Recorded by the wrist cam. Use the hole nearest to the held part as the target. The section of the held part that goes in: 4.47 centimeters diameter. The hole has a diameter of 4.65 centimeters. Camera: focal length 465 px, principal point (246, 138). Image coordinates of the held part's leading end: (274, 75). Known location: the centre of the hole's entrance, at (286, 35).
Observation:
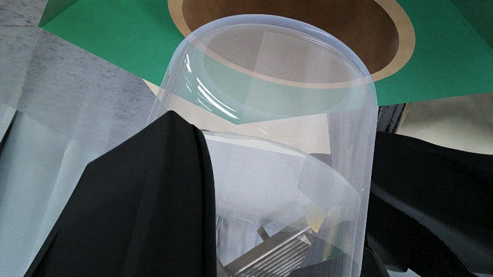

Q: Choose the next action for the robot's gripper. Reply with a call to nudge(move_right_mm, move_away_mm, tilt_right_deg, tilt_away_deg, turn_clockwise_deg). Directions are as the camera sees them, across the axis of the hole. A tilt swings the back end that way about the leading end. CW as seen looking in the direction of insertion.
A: nudge(0.6, -3.6, 0, 11, 0)
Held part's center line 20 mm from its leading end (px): (255, 155)
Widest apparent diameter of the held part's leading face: 186 px
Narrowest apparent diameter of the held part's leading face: 111 px
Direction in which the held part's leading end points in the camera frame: [0.22, -0.86, 0.46]
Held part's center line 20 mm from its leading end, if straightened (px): (254, 162)
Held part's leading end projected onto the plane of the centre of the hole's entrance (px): (282, 43)
